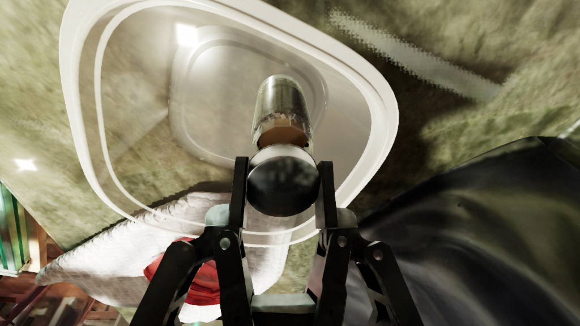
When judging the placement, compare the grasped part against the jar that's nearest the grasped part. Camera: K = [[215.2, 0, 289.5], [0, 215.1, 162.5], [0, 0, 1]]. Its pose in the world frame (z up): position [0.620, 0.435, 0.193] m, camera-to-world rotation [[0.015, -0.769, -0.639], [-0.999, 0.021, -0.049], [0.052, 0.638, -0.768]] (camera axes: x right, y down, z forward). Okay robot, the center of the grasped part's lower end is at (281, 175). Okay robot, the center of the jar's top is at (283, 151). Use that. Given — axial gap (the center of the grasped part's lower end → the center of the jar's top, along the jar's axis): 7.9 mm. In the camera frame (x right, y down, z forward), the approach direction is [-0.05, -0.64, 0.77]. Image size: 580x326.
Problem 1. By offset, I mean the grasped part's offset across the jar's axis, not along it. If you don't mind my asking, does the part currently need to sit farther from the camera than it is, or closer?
closer
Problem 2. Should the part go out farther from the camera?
No
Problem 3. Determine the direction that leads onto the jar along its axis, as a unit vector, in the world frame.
[0.00, 0.00, -1.00]
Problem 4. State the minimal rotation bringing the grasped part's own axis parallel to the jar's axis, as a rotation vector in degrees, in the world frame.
[-1, -9, 0]
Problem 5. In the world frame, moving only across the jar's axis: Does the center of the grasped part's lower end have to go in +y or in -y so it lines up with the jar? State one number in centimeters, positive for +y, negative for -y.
-0.12
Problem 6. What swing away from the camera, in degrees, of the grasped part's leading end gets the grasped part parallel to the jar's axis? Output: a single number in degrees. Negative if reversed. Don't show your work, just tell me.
-9
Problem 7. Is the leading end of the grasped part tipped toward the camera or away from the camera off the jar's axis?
Away
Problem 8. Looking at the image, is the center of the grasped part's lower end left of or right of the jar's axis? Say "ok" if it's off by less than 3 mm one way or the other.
ok
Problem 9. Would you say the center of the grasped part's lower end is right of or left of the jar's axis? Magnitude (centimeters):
Left, 0.15 cm
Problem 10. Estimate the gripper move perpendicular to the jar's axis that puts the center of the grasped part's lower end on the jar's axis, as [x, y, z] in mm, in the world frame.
[12.9, -1.2, 0.0]
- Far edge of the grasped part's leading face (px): (283, 202)
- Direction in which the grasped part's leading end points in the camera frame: [-0.08, -0.51, 0.86]
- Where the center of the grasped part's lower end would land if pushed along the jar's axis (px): (281, 167)
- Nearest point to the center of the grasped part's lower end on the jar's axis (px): (283, 159)
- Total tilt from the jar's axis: 9°
